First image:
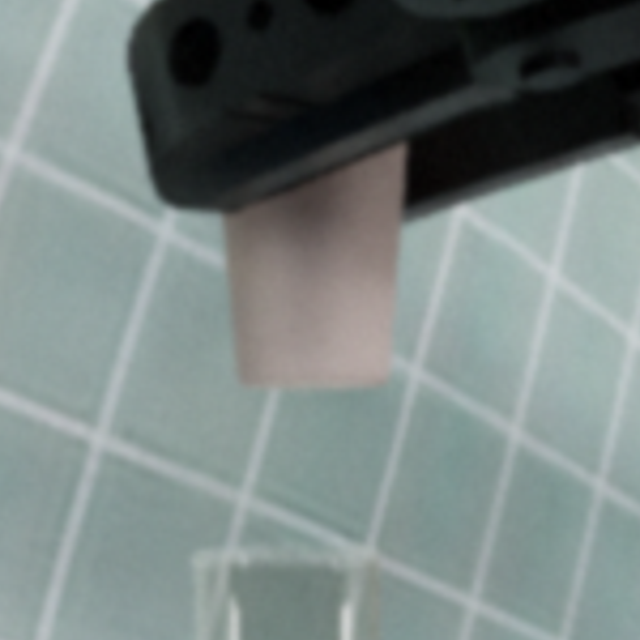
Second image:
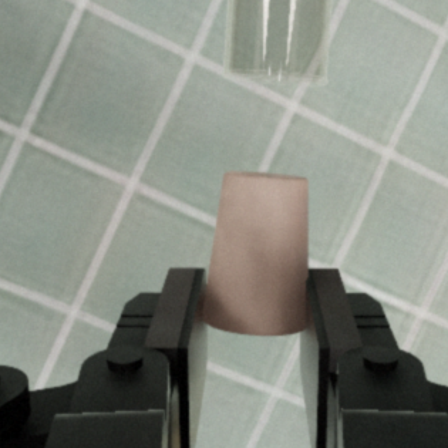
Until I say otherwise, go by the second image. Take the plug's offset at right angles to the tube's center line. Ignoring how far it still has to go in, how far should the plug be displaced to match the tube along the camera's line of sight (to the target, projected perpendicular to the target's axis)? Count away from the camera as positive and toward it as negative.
+4 mm
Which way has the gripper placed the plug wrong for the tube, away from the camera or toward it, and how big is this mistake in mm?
Toward the camera, 4 mm.
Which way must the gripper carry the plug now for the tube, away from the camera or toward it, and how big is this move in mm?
Away from the camera, 4 mm.
